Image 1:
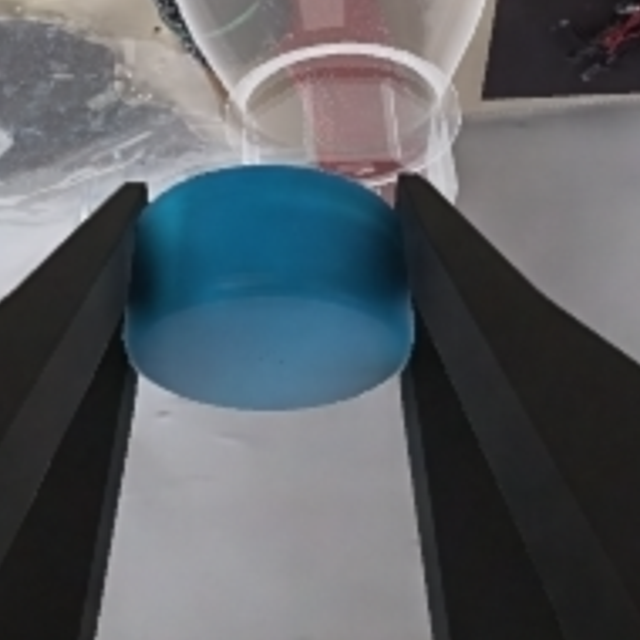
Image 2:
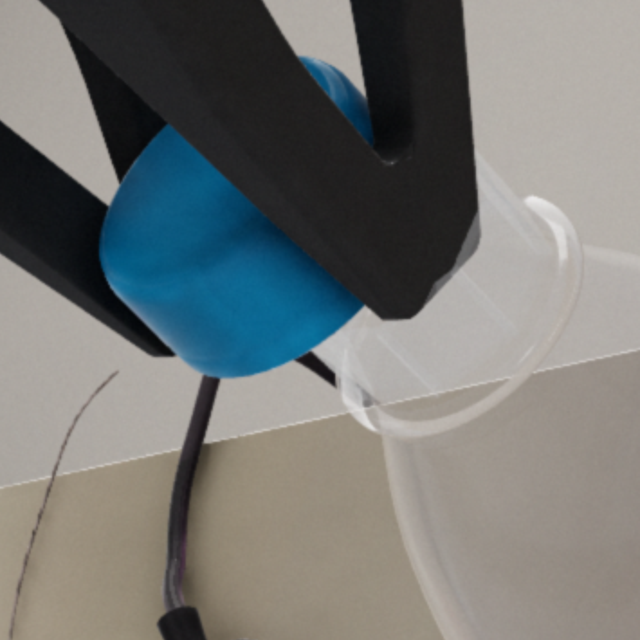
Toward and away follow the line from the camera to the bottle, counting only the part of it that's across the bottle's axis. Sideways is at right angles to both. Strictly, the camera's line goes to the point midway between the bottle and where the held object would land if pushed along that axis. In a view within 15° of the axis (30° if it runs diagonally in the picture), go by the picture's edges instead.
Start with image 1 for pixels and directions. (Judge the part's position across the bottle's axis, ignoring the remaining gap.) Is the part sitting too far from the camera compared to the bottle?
Yes
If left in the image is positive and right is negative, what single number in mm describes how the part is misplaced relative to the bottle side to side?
+9.8 mm
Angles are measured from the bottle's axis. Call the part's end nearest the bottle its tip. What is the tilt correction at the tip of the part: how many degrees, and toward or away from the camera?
2° toward the camera
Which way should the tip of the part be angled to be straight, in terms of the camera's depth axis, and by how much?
Toward the camera, 2°
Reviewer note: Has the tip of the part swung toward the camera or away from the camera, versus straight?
The tip has swung 2° away from the camera.
